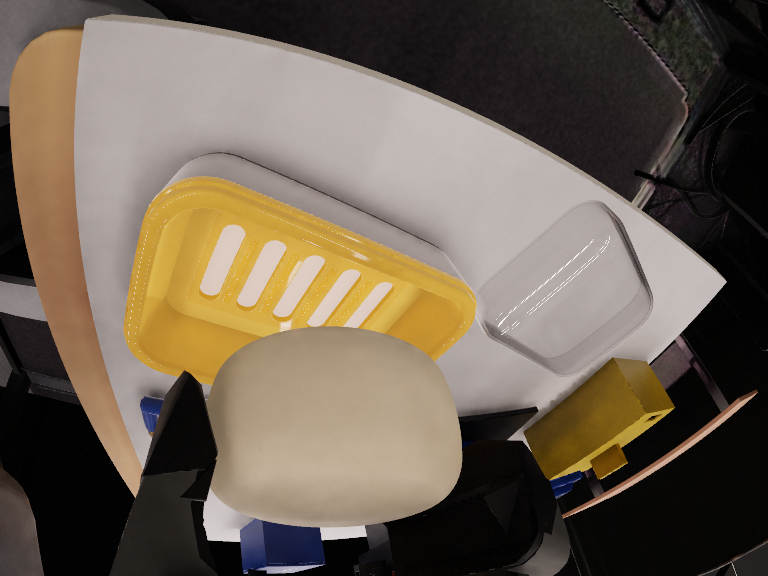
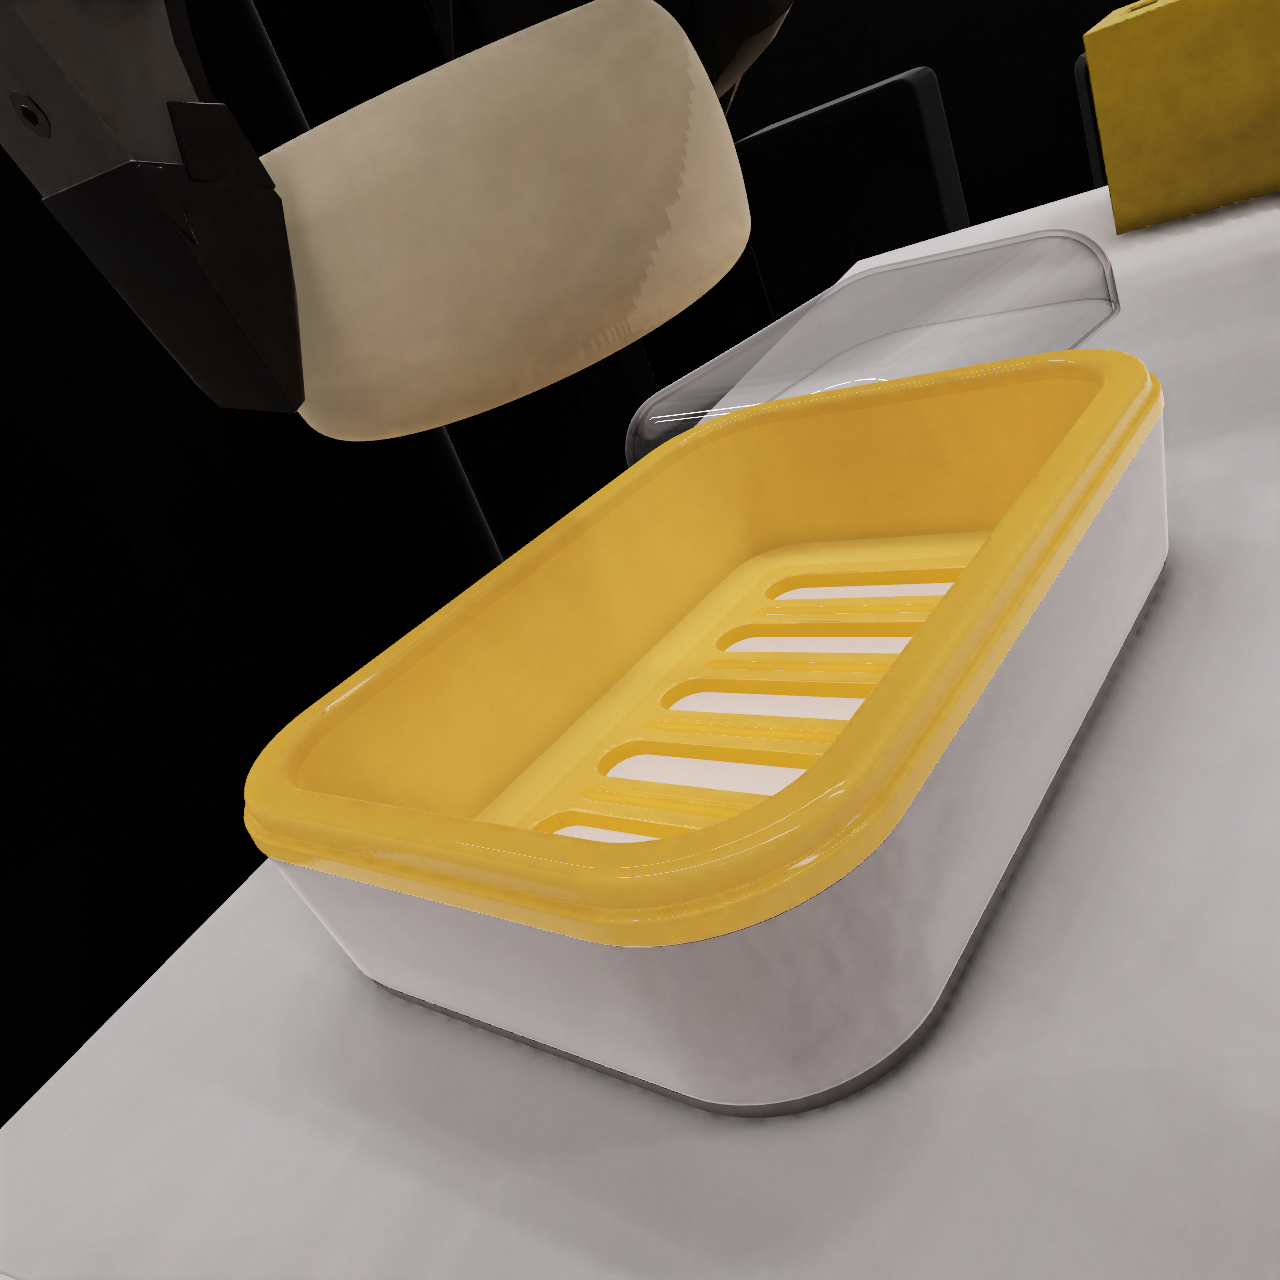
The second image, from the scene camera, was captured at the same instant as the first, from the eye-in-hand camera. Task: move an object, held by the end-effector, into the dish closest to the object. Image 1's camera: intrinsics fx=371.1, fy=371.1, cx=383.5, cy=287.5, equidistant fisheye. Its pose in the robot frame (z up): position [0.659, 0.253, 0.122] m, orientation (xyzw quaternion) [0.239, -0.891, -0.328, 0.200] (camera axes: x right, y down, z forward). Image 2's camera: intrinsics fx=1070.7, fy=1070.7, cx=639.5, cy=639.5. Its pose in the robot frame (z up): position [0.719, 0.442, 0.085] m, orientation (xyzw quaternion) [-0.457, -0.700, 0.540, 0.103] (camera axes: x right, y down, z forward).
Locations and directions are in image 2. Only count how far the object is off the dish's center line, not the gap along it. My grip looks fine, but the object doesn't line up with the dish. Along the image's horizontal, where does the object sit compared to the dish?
To the left of it.
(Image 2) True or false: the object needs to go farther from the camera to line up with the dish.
False
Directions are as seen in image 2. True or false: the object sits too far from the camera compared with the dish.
True
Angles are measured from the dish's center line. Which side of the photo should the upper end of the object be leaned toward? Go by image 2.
The right.
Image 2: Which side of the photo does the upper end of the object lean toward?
The left.
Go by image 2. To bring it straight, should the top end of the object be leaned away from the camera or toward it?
Lean it 5 degrees away from the camera.
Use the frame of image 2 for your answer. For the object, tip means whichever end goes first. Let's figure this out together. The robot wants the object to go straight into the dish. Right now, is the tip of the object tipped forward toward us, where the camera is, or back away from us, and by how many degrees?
Back away from us, 5 degrees.
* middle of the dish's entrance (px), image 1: (299, 339)
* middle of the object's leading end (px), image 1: (330, 396)
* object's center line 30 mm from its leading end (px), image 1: (333, 496)
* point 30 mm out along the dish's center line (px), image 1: (305, 409)
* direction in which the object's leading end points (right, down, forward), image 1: [-0.10, -0.67, 0.73]
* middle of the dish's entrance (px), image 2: (716, 544)
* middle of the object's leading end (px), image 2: (532, 333)
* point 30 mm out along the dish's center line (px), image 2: (642, 340)
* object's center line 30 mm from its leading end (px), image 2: (432, 110)
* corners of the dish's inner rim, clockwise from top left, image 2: (232, 776), (707, 417), (1134, 343), (738, 863)
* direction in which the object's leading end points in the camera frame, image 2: [0.37, 0.80, 0.48]
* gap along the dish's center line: 34.7 mm
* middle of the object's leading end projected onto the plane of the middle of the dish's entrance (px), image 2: (621, 553)
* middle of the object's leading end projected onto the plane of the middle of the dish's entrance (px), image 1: (319, 309)
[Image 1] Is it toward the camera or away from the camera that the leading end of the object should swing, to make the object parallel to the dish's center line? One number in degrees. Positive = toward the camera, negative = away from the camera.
1
